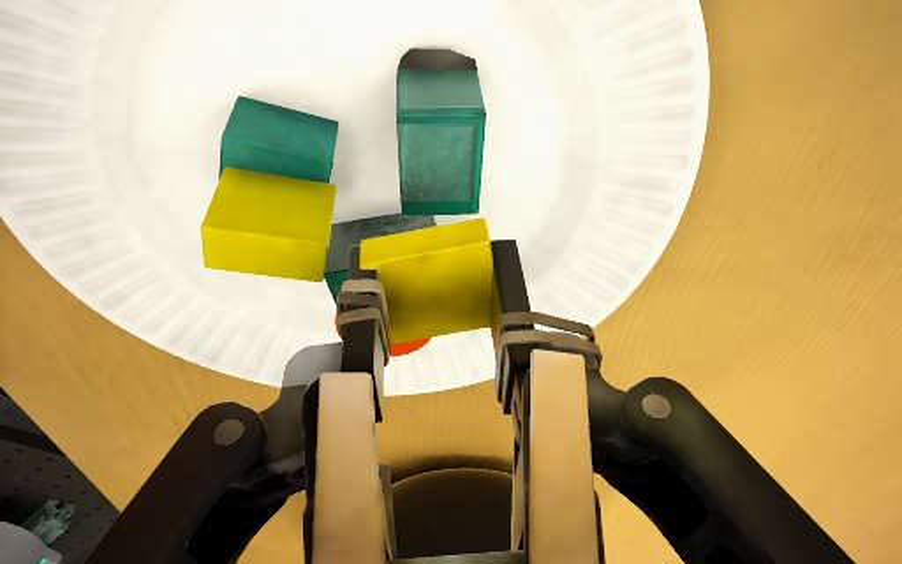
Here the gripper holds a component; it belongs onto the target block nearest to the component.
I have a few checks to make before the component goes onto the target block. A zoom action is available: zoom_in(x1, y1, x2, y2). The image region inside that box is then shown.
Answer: zoom_in(250, 20, 580, 350)
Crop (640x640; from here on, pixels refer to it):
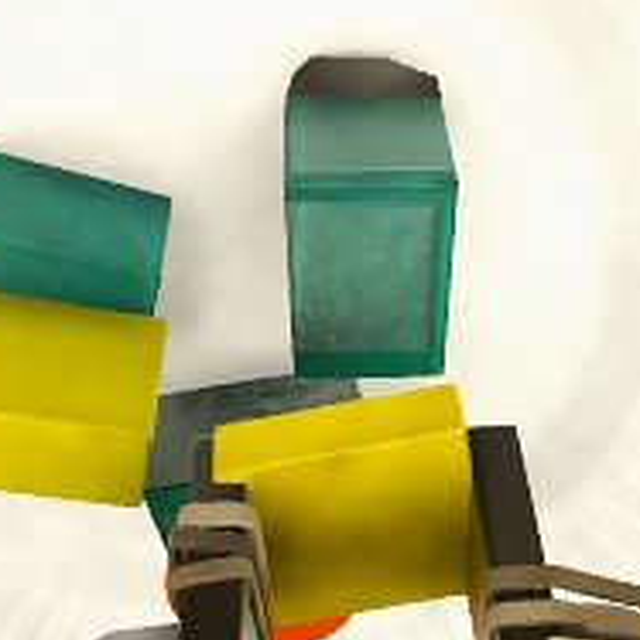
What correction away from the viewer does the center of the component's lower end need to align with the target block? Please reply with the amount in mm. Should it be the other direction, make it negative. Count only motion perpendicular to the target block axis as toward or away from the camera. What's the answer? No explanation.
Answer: -9.9
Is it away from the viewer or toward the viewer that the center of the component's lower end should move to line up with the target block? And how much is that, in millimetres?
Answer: Toward, 9.9 mm
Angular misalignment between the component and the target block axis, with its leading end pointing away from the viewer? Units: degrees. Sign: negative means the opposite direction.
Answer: -0.5
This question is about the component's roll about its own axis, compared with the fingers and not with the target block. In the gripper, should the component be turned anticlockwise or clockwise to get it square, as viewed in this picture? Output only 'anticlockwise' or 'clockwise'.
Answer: clockwise
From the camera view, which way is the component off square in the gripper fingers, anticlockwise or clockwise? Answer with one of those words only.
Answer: anticlockwise
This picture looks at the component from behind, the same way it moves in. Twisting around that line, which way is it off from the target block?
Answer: Counterclockwise.
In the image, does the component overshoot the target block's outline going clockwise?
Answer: No.
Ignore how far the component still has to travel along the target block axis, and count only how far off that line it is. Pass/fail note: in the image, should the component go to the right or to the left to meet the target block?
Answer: To the right
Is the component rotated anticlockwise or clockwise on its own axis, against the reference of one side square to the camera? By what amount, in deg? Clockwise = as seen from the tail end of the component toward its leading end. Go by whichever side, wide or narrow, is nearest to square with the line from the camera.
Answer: Anticlockwise, 8.4°
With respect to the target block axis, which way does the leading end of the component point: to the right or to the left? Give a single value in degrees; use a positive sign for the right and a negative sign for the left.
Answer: -0.7
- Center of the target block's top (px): (370, 289)
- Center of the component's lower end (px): (359, 486)
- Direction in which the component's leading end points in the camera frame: [-0.08, -0.72, 0.69]
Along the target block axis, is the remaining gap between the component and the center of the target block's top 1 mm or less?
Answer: No
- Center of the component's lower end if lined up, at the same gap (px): (383, 430)
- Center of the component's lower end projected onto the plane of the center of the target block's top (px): (350, 344)
